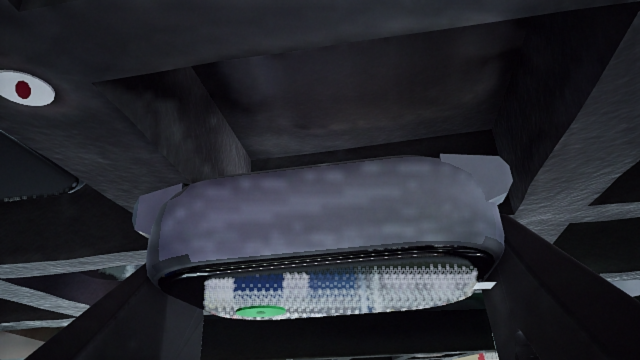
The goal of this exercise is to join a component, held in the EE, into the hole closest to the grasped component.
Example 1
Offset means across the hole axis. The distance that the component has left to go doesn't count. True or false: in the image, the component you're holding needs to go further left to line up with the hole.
False
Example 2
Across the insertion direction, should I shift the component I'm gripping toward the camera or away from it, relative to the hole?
I should shift it away from the camera.
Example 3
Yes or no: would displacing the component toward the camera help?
No
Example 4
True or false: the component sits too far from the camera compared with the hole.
False
